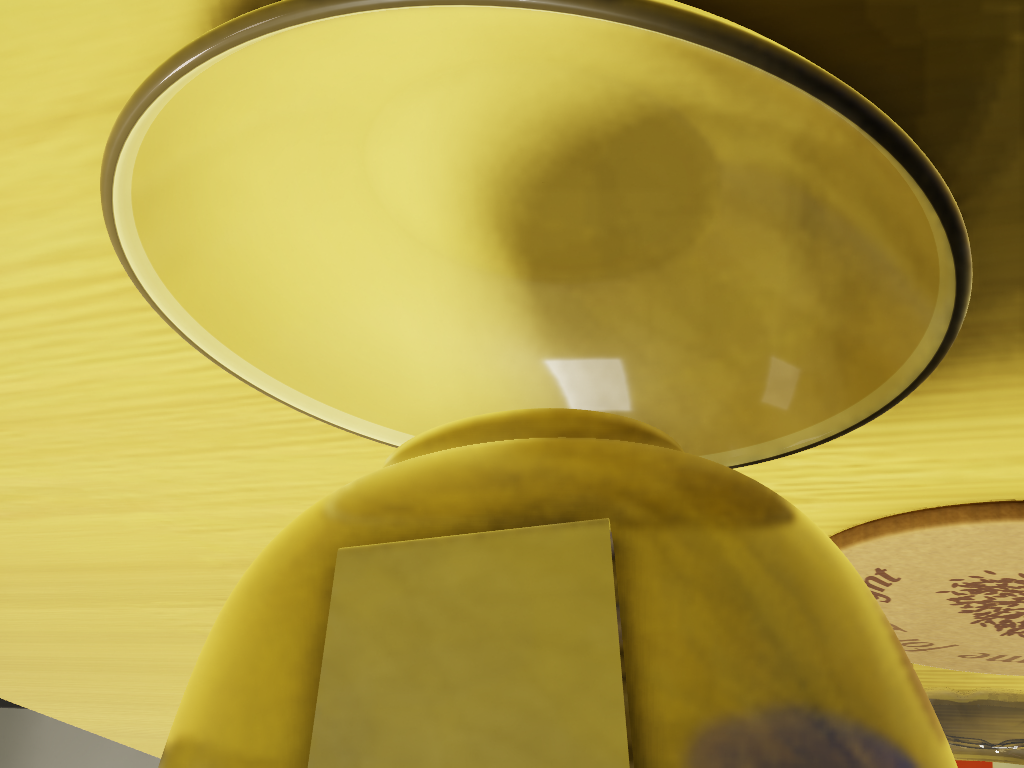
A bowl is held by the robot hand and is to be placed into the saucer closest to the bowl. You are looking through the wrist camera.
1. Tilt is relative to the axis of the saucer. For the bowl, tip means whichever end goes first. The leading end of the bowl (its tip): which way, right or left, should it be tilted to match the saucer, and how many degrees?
Right, 10°

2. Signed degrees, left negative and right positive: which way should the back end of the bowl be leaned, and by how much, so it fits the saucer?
-10°

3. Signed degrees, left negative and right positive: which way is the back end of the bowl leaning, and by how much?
+10°

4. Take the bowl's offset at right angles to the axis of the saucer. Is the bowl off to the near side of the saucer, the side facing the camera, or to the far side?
far

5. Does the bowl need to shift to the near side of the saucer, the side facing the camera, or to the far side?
near

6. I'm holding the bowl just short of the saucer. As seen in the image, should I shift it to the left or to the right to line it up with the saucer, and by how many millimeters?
To the left, 4 mm
